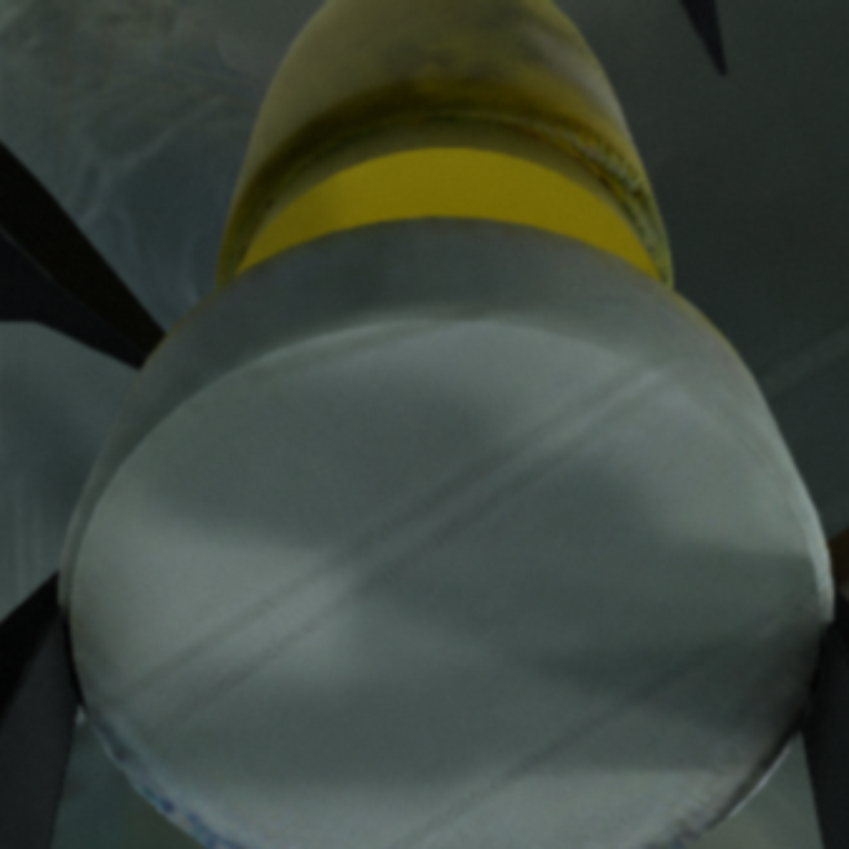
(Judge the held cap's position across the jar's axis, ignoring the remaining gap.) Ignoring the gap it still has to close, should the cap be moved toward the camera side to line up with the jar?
No

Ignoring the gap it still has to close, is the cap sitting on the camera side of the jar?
Yes

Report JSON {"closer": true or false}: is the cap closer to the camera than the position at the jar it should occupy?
{"closer": true}

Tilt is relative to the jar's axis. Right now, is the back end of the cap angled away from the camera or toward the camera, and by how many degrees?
Away from the camera, 5 degrees
